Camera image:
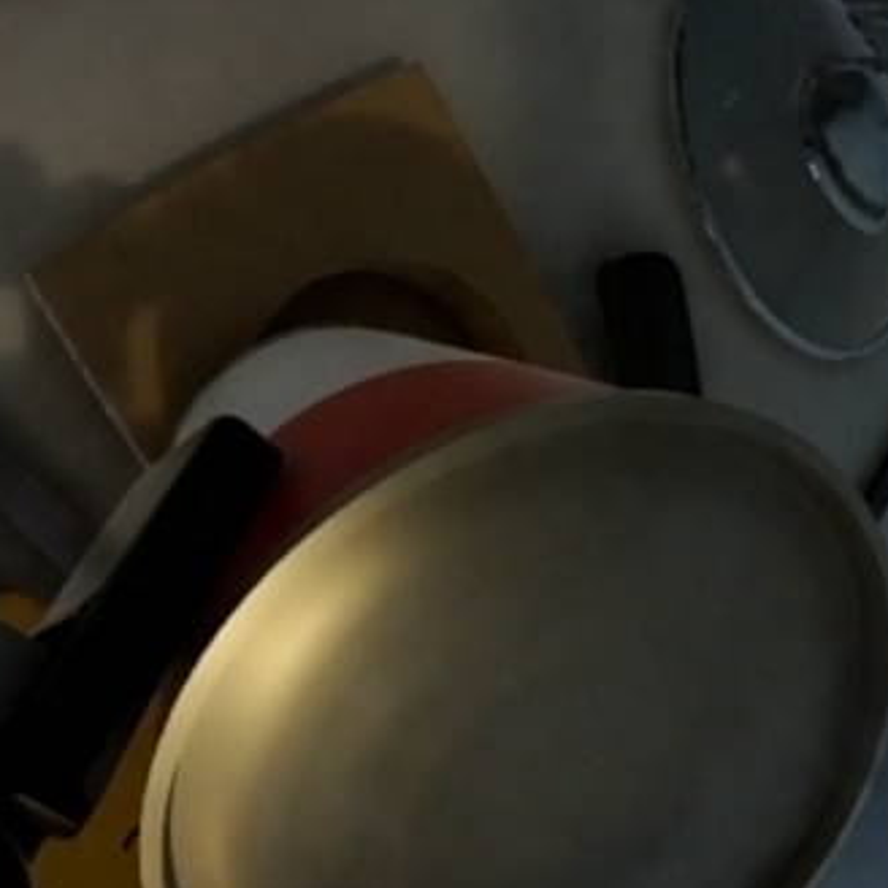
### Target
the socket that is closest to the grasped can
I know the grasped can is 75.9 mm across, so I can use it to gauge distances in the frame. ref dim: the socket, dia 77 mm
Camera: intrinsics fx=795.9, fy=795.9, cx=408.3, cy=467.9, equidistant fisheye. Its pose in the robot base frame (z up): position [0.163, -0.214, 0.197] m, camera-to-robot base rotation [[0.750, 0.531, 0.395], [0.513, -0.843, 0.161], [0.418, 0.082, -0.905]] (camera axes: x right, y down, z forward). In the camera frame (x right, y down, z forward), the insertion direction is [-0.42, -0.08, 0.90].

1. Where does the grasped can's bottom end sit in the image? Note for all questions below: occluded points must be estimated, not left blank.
(340, 504)
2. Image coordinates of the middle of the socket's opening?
(398, 423)
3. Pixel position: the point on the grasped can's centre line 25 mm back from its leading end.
(367, 539)
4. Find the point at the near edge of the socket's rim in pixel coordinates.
(238, 388)
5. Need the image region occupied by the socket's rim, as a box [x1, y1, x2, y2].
[235, 258, 536, 586]
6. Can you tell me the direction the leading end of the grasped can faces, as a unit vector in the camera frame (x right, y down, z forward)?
[-0.27, -0.22, 0.94]
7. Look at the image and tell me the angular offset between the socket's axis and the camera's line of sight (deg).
24
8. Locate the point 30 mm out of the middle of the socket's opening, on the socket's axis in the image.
(460, 428)
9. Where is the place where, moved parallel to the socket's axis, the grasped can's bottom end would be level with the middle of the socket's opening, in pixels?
(323, 497)
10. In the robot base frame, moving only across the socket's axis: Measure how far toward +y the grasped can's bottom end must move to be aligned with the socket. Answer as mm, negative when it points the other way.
24
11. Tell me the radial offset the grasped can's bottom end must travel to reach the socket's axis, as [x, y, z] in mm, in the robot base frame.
[6.0, 23.9, 0.0]
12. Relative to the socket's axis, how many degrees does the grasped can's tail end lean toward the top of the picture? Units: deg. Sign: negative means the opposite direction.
-9
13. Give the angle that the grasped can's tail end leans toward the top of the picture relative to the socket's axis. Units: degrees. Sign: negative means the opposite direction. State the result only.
-9
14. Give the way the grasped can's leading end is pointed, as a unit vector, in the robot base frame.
[0.05, 0.19, -0.98]
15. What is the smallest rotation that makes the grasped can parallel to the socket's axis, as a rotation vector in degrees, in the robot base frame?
[-11, 3, 0]
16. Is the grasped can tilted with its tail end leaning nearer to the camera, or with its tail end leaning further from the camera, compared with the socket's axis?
Nearer
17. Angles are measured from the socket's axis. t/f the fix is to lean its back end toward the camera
false
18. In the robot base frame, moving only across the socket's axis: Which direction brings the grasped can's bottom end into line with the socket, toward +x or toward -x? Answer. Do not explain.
+x
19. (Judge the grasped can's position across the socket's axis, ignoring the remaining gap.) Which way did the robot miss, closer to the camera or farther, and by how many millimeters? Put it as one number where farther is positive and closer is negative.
-15 mm
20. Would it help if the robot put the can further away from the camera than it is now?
Yes
